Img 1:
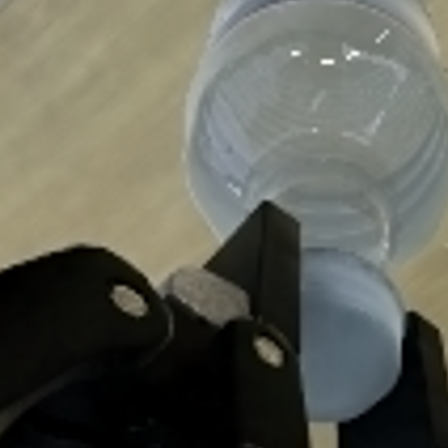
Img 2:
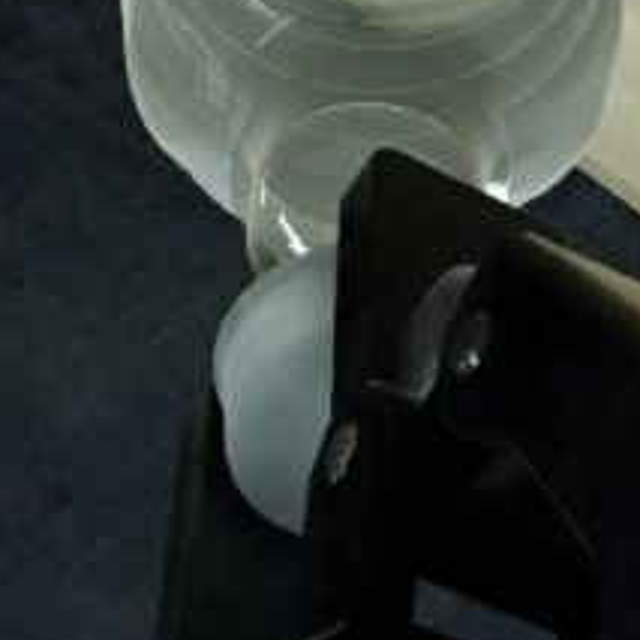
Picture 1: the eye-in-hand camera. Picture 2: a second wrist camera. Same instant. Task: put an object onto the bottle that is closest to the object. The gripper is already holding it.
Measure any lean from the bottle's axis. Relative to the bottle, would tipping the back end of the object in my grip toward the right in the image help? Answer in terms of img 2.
No

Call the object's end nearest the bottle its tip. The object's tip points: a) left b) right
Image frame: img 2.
a

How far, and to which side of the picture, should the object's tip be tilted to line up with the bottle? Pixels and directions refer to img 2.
4° to the right
